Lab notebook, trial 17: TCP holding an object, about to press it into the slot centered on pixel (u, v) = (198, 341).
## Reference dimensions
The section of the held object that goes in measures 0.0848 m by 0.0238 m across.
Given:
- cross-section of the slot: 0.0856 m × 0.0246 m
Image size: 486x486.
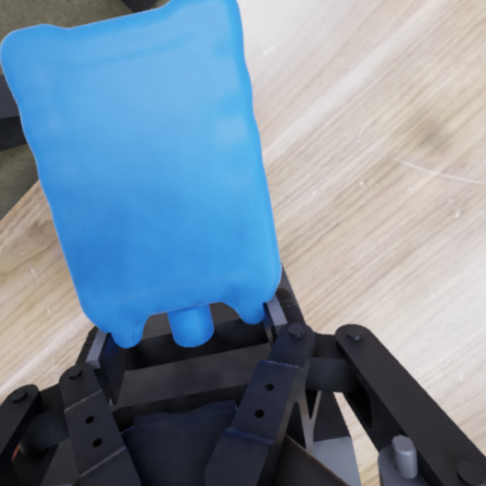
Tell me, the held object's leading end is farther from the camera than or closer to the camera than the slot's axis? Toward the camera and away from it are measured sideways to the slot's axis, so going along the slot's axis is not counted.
Closer
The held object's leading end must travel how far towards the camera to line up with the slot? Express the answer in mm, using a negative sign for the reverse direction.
-27
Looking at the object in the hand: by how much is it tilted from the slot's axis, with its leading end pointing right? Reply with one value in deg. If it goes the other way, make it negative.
-4
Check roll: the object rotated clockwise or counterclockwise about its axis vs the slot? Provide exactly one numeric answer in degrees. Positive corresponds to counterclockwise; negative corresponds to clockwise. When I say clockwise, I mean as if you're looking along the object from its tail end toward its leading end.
3
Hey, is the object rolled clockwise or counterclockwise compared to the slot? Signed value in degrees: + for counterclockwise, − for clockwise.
3
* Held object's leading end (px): (194, 334)
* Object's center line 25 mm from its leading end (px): (182, 286)
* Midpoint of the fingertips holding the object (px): (191, 312)
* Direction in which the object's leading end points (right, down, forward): [0.20, 0.95, 0.25]
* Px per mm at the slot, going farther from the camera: 1.1
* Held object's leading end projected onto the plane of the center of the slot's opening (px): (207, 375)
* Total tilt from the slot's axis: 4°
